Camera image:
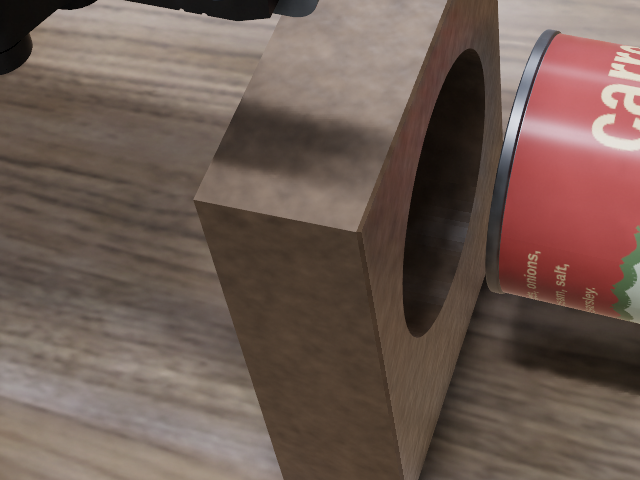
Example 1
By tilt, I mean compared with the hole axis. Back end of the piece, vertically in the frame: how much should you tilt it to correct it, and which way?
2°, up
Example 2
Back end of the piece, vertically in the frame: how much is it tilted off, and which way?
2°, down
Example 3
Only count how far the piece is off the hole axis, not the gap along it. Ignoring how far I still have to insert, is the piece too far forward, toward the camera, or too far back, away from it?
It's too far back.
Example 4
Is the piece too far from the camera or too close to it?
Too far from the camera, by 30 mm.
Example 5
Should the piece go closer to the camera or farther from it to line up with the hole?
Closer
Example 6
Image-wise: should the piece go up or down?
Down
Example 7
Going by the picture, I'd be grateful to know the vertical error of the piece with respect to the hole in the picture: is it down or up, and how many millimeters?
Up, 11 mm
